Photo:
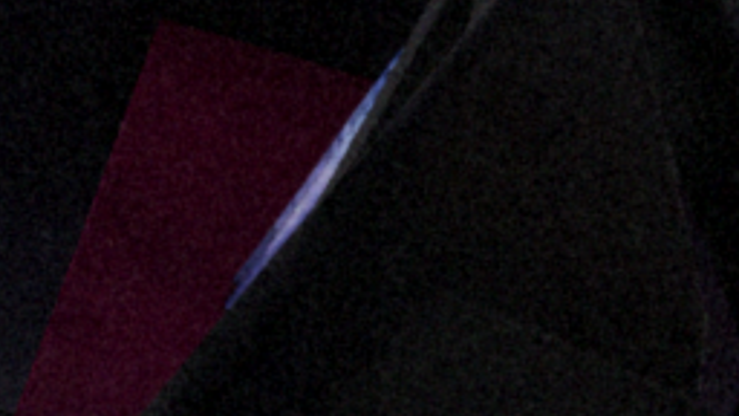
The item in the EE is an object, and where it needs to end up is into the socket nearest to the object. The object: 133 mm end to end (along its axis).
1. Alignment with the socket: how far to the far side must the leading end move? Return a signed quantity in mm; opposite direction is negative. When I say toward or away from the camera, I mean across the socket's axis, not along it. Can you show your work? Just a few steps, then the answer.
Leading end at [232, 293], socket at [252, 298]
Gap along the axis ≈ 2.4 mm
Pushed straight in, it lands at [228, 306]
Its miss has a component of 14.9 px to the near side
Scale that way ≈ 6.49 px/mm
Offset = 14.9 / 6.49 = 2.3 mm
Answer: +2.3
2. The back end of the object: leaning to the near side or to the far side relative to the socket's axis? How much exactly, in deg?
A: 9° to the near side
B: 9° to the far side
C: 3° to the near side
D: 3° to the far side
A
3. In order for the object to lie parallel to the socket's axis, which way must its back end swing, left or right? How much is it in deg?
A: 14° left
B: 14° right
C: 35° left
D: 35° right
A
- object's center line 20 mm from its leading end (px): [305, 214]
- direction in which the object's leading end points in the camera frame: [-0.49, 0.51, 0.71]
